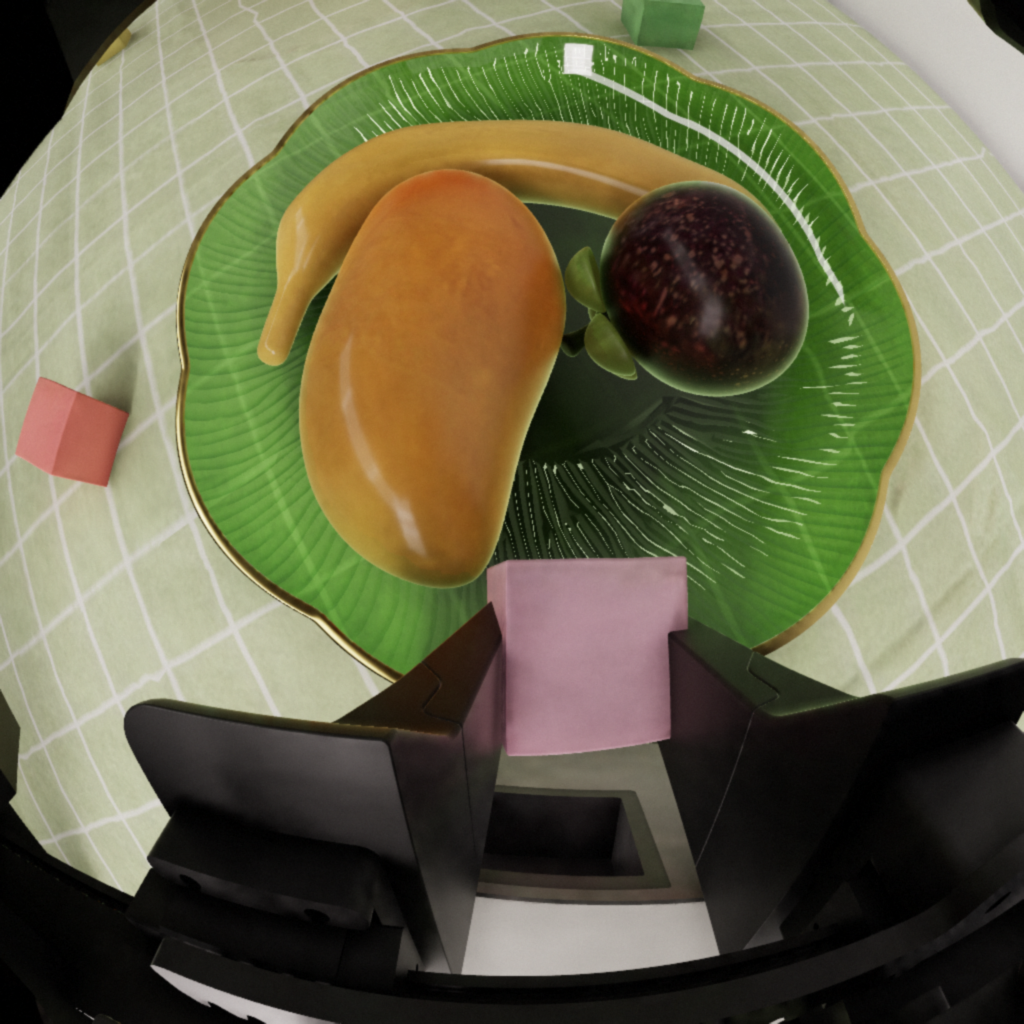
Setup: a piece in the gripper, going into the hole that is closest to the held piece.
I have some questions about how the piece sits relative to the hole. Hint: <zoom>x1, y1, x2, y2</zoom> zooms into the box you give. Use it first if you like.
<zoom>290, 480, 770, 960</zoom>
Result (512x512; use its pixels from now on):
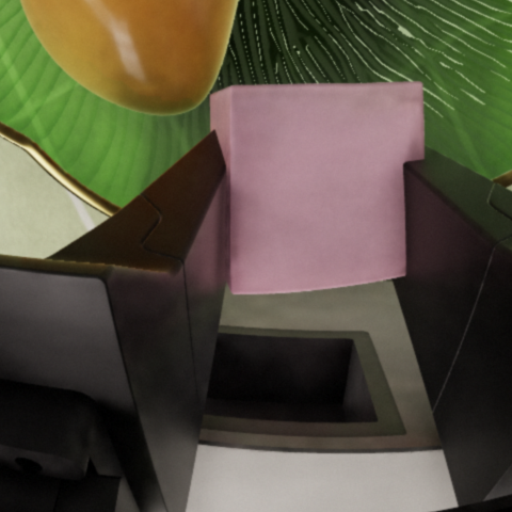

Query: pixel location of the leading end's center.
(306, 263)

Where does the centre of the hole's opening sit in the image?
(279, 372)

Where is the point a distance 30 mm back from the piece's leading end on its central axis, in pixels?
(304, 109)

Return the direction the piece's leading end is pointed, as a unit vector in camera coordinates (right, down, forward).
[0.02, 0.99, -0.15]

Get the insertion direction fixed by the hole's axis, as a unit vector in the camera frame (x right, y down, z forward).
[-0.08, 0.99, -0.10]

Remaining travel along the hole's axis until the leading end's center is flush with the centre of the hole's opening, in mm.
24 mm

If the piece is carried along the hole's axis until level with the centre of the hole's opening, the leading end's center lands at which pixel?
(293, 368)

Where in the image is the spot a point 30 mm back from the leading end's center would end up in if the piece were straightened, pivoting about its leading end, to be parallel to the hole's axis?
(319, 109)

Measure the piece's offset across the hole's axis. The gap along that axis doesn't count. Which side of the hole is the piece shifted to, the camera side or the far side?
The far side, 2 mm.

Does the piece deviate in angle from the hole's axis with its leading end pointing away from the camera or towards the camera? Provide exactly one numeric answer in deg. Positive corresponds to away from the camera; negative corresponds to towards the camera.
-2

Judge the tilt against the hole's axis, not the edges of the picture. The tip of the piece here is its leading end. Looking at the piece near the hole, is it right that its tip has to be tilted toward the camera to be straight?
No

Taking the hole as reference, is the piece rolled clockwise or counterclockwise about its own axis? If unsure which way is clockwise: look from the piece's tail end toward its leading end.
counterclockwise

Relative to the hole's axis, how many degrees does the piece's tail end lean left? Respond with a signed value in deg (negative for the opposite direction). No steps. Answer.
6

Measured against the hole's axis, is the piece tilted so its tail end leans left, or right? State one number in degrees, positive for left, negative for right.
6

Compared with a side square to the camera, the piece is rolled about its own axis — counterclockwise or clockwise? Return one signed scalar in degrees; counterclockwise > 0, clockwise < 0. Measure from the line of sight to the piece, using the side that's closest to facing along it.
14

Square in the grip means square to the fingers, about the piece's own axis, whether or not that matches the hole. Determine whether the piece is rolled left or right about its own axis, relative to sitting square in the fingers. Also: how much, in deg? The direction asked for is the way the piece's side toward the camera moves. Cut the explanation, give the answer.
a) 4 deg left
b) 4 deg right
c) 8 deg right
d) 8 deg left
c

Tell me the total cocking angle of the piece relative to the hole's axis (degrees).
6 deg
